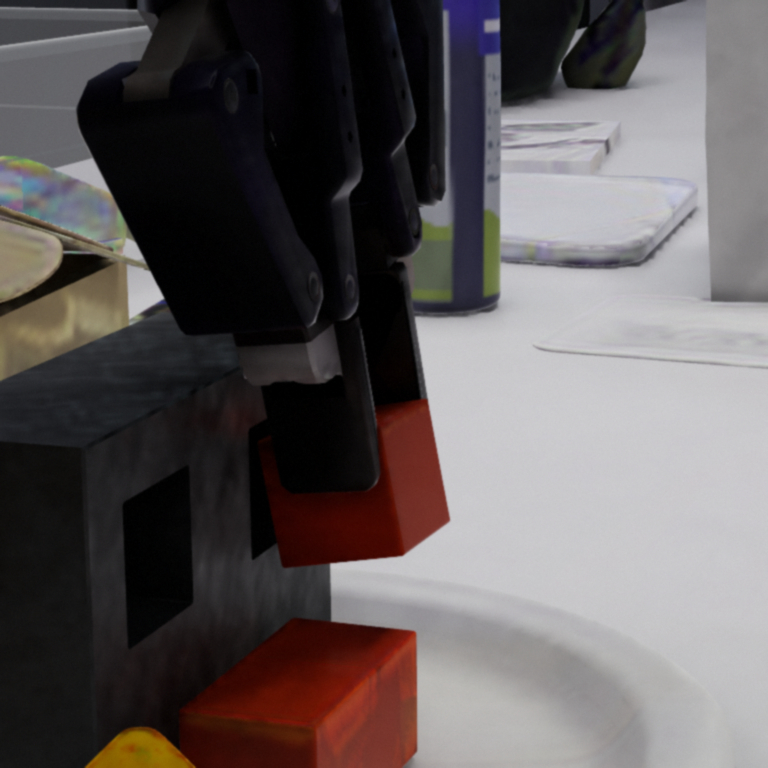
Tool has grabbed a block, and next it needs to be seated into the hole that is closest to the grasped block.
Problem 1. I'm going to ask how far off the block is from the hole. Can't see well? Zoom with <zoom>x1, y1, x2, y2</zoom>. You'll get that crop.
<zoom>180, 310, 490, 620</zoom>
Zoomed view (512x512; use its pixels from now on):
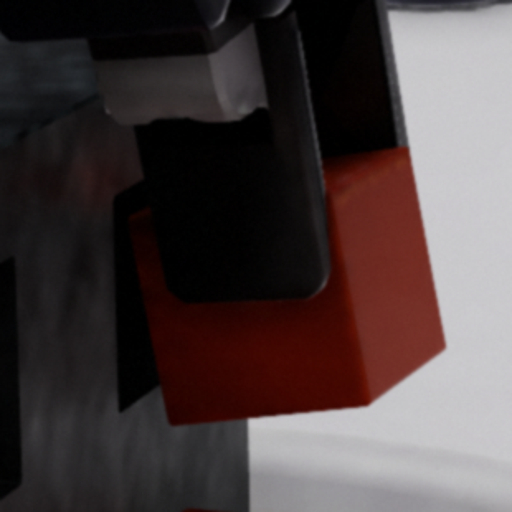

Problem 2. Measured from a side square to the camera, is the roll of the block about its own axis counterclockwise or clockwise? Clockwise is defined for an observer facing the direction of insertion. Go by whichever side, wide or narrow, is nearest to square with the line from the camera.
counterclockwise

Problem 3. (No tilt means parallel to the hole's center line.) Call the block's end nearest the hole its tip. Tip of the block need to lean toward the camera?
Yes

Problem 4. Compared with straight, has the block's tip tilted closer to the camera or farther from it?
Farther from the camera.

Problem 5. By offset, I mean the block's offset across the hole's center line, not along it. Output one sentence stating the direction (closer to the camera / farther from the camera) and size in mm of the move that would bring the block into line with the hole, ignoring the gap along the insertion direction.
Move it 1.2 mm farther from the camera.

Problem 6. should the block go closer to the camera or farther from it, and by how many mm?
farther from the camera, 1.2 mm

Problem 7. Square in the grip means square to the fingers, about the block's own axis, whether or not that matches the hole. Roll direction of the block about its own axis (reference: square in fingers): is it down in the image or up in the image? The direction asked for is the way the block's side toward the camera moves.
up

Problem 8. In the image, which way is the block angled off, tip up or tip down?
Tip down

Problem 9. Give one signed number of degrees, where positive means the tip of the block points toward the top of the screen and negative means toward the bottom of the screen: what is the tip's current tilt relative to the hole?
-10

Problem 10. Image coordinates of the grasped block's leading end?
(191, 296)

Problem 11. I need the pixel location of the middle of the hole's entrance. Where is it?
(159, 277)

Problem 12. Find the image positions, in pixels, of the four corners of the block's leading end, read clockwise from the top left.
(124, 217), (215, 169), (254, 370), (166, 428)

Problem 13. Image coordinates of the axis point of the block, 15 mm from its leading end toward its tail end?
(295, 284)

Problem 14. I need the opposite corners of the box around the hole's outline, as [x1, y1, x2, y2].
[112, 145, 204, 414]

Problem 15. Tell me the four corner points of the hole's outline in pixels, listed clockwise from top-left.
(112, 197), (199, 145), (204, 352), (118, 414)

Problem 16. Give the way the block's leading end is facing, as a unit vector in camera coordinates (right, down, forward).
[-0.91, 0.12, 0.40]

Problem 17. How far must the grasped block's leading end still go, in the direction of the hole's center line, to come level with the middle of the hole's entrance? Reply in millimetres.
5.1 mm

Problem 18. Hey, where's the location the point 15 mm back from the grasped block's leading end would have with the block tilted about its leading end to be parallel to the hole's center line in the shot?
(298, 305)

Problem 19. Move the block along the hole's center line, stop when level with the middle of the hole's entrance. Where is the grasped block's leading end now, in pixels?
(155, 293)
